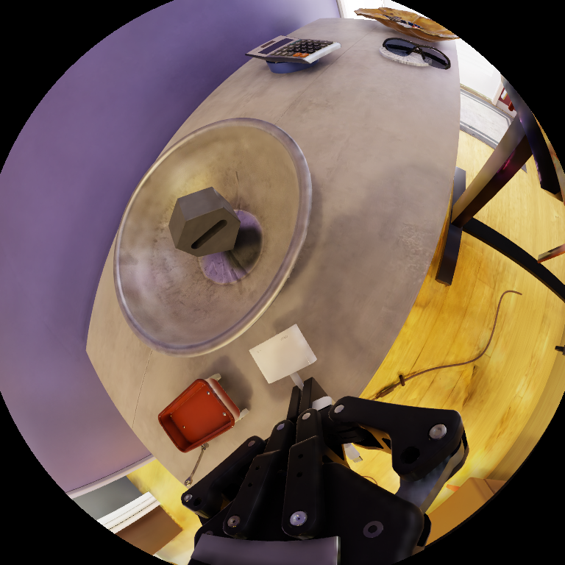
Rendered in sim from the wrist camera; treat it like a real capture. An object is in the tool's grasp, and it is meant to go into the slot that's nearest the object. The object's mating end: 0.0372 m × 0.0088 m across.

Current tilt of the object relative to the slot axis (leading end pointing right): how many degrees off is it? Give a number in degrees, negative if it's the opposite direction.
0
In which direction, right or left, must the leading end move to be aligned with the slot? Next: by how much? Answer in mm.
left, 5.8 mm
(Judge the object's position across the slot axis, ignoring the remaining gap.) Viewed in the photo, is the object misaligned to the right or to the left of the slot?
Right
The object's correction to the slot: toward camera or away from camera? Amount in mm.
Away from camera, 5.1 mm.
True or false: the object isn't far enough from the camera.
True
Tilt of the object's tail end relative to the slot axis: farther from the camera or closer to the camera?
farther
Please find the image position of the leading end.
[271, 337]
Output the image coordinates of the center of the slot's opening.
[208, 234]
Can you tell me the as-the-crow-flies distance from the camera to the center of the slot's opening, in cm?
17.8 cm
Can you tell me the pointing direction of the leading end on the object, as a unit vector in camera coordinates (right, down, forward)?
[-0.50, -0.84, 0.19]
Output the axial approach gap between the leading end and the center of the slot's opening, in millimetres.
97.1 mm
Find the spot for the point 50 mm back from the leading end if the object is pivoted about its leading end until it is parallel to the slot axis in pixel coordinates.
[310, 402]
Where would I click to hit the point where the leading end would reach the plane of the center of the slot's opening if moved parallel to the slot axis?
[213, 228]
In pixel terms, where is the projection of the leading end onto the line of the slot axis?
[264, 342]
